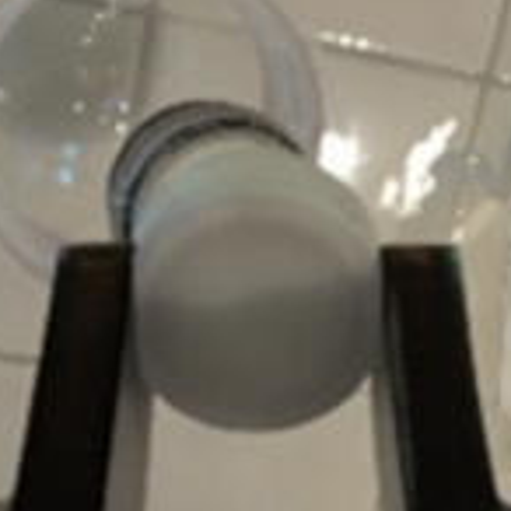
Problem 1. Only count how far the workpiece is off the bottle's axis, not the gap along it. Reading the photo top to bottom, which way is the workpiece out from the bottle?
Toward the top
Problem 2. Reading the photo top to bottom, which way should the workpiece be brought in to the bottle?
Toward the bottom
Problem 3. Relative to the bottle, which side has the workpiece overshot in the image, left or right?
Left
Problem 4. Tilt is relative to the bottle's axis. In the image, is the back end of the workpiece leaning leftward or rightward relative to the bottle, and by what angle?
Leftward, 14.8°
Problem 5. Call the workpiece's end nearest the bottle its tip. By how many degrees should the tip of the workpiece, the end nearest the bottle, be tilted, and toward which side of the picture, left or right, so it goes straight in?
14.8° to the left
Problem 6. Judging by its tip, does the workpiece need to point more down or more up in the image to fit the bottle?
down
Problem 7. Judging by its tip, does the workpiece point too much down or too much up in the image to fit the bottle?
up
